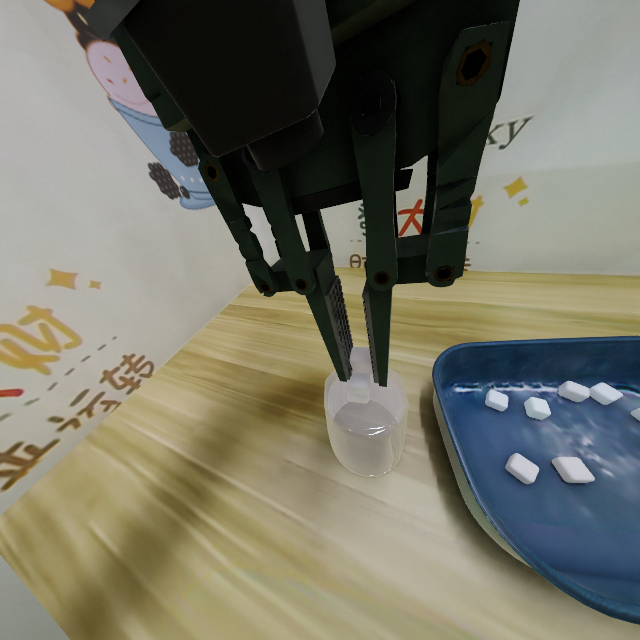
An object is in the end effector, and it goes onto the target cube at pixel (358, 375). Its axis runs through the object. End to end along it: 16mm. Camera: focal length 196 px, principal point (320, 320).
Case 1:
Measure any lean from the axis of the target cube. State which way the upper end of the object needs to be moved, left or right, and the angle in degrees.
Right, 7 degrees
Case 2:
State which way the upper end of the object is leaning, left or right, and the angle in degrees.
Left, 7 degrees
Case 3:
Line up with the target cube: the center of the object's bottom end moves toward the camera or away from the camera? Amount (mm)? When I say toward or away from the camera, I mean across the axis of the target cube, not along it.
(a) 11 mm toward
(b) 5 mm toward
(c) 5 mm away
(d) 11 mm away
b
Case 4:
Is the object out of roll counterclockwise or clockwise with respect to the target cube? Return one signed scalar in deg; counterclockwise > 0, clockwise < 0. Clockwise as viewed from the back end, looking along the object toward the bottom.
-3
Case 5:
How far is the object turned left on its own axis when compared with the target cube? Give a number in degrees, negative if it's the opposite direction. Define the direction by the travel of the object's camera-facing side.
+3
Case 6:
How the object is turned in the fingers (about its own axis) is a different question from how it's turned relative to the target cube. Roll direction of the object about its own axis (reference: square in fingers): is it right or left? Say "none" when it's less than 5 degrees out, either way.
none
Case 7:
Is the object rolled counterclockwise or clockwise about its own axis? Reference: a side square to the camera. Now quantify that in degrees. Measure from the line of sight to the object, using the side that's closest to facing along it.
clockwise, 18 degrees
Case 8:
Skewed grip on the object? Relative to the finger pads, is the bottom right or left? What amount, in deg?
0 degrees
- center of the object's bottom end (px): (365, 366)
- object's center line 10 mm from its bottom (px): (363, 358)
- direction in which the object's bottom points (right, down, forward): [0.28, 0.68, 0.67]
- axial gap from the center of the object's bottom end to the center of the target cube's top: 4 mm
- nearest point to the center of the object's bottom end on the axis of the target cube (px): (358, 372)
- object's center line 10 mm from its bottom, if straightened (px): (364, 358)
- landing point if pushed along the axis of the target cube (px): (365, 369)
